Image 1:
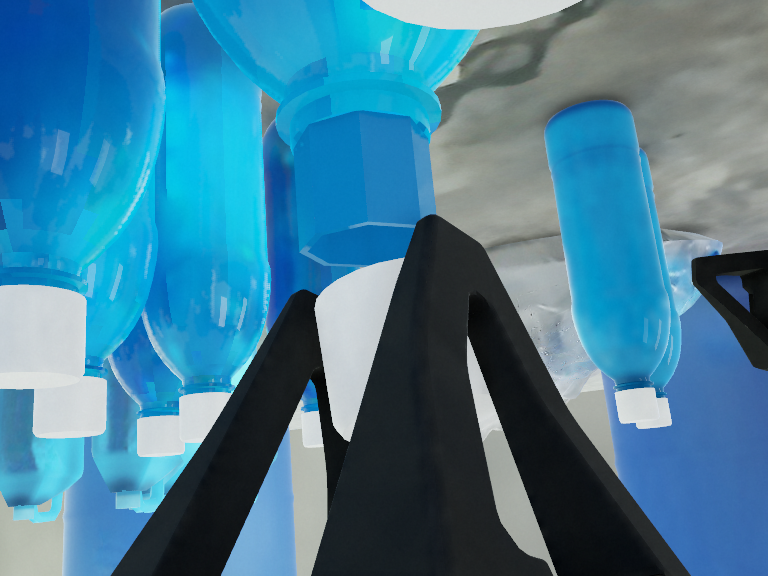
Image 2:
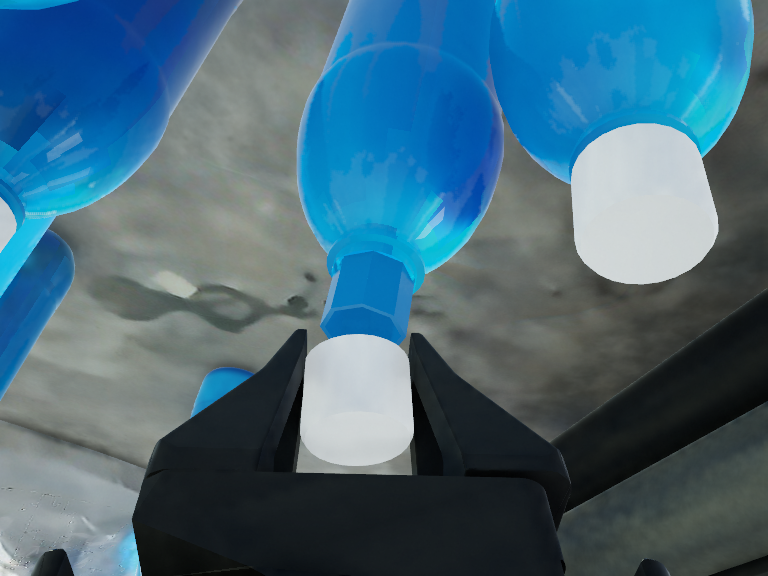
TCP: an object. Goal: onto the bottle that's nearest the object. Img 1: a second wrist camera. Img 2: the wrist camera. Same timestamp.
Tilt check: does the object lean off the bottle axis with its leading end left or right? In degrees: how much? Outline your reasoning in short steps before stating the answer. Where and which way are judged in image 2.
Leading end at (356, 367)
20 mm back along its center line: (357, 427)
If it were straight, that would be at (344, 427)
The difference has a component of 12.4 px right
At about 3.67 px/mm, that's 12.4 / 3.67 = 3.4 mm
Its rear end leans asin(3.4 / 20) = 10° that way, so its leading end points left
Final answer: left, 10°

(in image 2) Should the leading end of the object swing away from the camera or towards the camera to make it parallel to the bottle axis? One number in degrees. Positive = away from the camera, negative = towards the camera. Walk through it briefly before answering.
Leading end at (356, 367)
20 mm back along its center line: (357, 427)
If it were straight, that would be at (344, 427)
The difference has a component of 2.0 px towards the camera
At about 1.8 px/mm, that's 2.0 / 1.8 = 1.1 mm
Its rear end leans asin(1.1 / 20) = 3° that way, so its leading end points away from the camera
Final answer: -3

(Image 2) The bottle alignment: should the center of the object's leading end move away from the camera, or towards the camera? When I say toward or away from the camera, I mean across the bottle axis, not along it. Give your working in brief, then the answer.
Image 2: leading end at (356, 367), bottle at (362, 331)
Image 1: leading end at (396, 295), bottle at (369, 246)
Let g be the gap along the axis, d the offset away from image 2's camera, and s the offset to the right in image 2
s ≈ 0.5 mm
In image 2 it looks 10.6 mm out along the axis: 0.8 g + 0.6 d = 10.6
In image 1 it looks 4.3 mm across the axis (right is positive): 0.6 d + 0.8 s = 4.3
Solving: g = 8.4 mm, d = 6.5 mm
Final answer: towards

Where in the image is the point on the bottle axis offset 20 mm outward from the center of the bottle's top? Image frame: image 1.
(378, 354)

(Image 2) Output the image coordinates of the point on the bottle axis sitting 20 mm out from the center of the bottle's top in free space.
(350, 389)

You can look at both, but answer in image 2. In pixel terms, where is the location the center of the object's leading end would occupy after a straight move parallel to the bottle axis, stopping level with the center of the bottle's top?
(361, 344)

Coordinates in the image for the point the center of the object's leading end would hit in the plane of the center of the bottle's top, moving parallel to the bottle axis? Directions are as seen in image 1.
(392, 253)

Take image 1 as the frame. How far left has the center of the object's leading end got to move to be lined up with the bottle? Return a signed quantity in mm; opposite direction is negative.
4.2

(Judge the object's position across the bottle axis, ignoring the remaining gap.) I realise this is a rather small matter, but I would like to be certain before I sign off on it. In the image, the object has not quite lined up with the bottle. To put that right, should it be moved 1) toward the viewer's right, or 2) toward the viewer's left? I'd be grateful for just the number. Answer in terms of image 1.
2

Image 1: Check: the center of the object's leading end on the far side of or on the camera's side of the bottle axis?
far side

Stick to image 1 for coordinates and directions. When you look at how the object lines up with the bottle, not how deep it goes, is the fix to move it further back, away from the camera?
No
